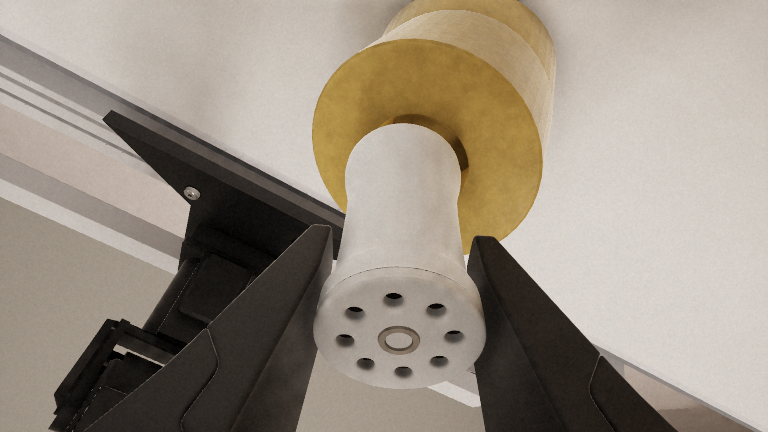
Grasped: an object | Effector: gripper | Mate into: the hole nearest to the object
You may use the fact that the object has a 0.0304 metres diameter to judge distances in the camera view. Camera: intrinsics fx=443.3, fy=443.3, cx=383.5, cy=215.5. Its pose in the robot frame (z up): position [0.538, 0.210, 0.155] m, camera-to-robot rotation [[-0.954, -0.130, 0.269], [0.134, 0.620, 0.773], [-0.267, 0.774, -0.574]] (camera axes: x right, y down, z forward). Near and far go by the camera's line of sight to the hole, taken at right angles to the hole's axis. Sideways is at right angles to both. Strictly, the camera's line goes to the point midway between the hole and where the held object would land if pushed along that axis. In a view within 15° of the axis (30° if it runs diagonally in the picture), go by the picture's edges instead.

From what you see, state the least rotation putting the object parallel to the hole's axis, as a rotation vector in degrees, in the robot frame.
[2, 17, 5]
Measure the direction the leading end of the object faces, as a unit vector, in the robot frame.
[0.25, 0.27, -0.93]
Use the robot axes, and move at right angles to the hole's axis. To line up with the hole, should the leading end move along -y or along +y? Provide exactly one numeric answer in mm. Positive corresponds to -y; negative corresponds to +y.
-3.6
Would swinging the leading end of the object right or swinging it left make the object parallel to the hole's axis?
right
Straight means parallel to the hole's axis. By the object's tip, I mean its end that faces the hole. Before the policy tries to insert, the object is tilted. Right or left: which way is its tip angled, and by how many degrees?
Left, 16 degrees
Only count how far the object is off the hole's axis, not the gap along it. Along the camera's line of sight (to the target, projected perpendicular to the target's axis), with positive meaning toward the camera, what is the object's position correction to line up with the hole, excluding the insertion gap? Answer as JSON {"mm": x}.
{"mm": -3.3}
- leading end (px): (402, 173)
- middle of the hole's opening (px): (416, 163)
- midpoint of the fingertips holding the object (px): (396, 248)
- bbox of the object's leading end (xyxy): [347, 121, 459, 218]
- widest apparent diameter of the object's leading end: 112 px
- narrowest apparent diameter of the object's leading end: 97 px
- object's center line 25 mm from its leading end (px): (401, 229)
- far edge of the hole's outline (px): (393, 197)
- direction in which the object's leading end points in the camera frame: [0.05, -0.59, 0.81]
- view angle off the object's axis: 30°
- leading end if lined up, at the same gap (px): (402, 185)
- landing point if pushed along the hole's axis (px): (417, 152)
